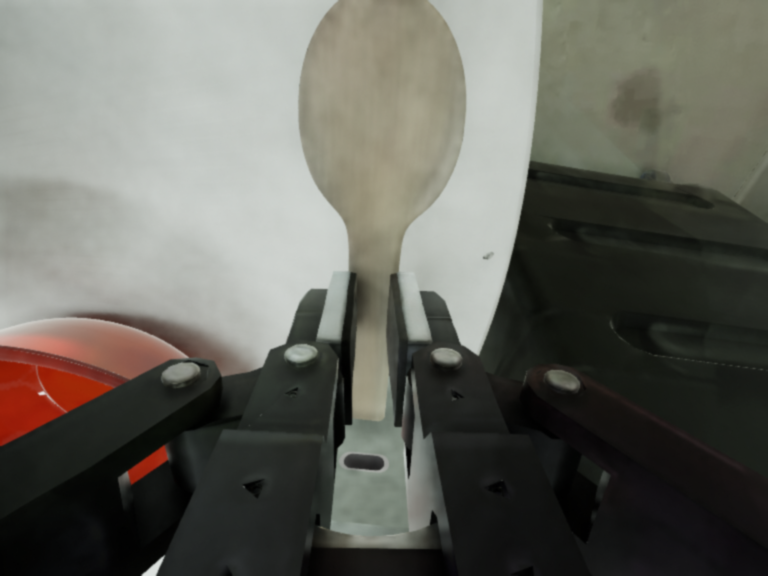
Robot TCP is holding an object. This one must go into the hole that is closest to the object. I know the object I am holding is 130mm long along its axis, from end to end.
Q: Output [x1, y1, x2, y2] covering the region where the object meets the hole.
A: [260, 290, 450, 480]
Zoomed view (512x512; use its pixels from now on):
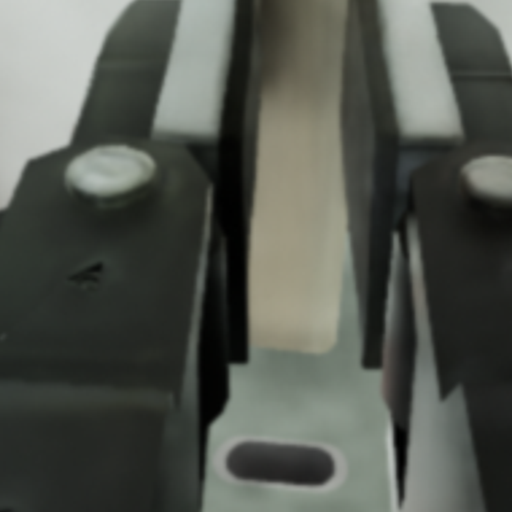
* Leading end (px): [284, 339]
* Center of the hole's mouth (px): [280, 463]
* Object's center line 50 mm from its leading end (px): [296, 83]
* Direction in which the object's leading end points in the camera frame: [-0.06, 0.75, 0.66]
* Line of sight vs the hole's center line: 33°
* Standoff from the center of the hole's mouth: 14 mm
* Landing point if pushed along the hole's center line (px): [283, 402]
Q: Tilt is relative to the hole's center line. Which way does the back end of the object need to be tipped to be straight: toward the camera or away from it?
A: The back end needs to be tipped away from the camera.
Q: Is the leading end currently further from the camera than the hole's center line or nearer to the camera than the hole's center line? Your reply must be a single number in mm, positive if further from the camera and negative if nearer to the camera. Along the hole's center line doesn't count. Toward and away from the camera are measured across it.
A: 10
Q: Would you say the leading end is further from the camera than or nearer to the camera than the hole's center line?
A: Further
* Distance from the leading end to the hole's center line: 10 mm
